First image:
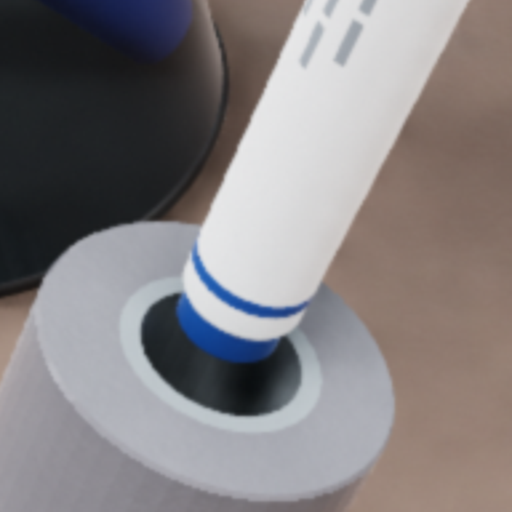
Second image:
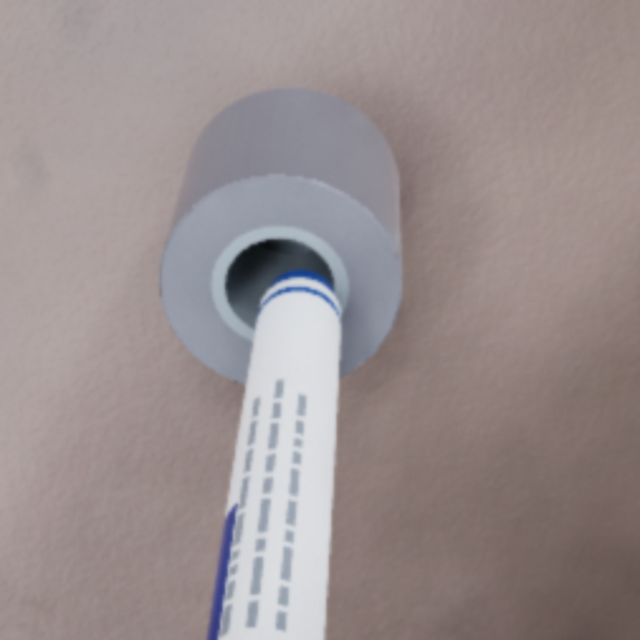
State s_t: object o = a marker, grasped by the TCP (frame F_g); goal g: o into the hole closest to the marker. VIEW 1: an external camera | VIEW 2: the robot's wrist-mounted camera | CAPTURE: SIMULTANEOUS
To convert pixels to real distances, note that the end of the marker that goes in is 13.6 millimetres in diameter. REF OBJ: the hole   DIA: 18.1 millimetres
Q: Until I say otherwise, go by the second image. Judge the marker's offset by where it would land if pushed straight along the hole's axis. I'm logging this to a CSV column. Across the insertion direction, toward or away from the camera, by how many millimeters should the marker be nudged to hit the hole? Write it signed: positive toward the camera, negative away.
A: 1.7
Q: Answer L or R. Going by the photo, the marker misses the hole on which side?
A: R
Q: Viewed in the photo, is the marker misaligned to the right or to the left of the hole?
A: Right
